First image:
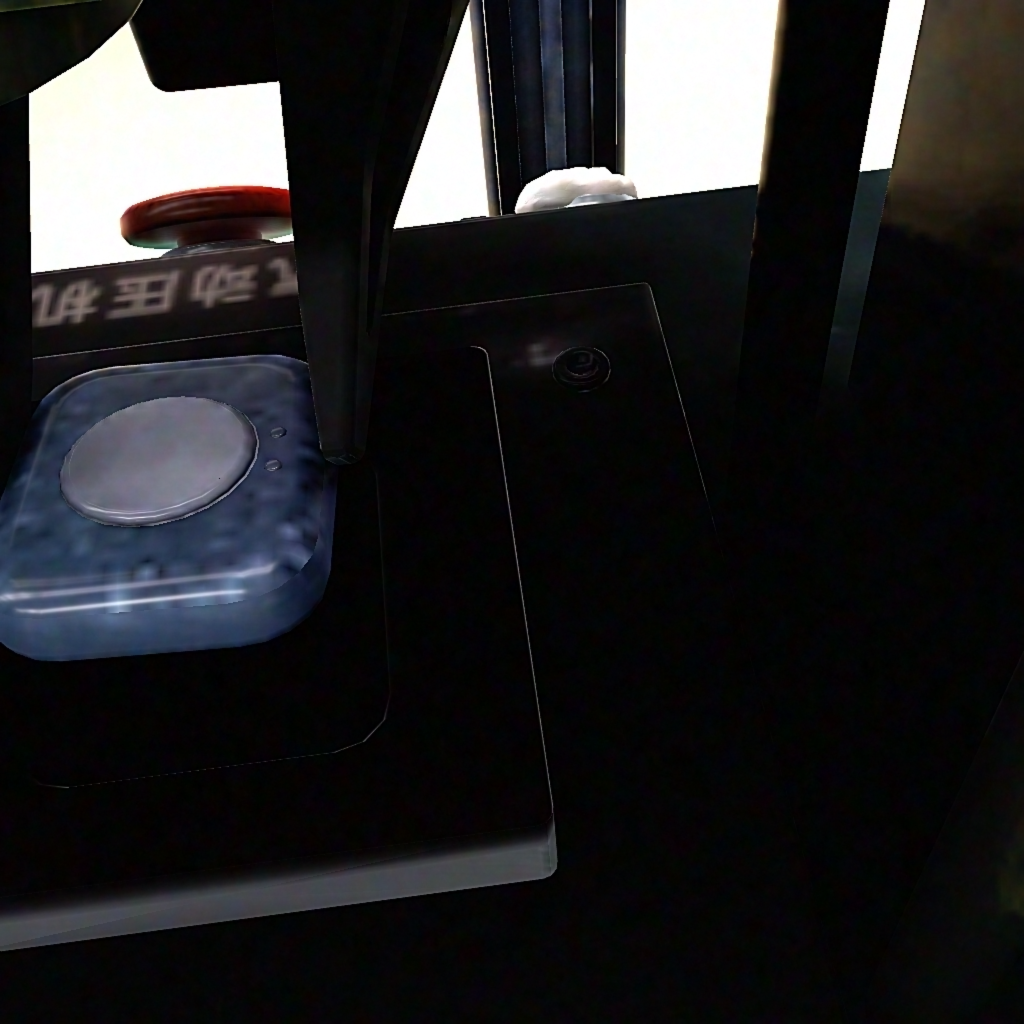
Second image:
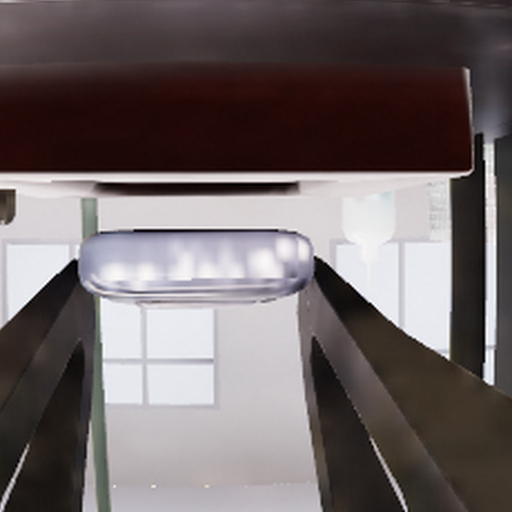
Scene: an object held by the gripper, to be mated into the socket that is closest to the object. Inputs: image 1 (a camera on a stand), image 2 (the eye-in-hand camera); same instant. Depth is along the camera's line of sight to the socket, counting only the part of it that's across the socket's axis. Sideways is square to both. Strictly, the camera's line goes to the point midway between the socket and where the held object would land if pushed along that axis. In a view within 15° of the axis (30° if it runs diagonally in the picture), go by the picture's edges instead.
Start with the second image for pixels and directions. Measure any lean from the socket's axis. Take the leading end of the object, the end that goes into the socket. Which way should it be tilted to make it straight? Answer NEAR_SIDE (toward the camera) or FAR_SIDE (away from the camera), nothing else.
NEAR_SIDE

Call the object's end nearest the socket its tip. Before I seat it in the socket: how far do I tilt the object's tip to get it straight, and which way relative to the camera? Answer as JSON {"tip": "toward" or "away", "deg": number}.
{"tip": "toward", "deg": 9}

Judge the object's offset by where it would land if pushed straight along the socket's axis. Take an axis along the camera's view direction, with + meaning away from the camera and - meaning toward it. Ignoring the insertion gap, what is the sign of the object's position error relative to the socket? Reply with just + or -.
-

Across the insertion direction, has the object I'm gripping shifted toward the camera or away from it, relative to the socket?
It has shifted toward the camera.

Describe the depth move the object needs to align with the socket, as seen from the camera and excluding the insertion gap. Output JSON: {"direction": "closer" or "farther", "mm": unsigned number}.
{"direction": "farther", "mm": 2.3}
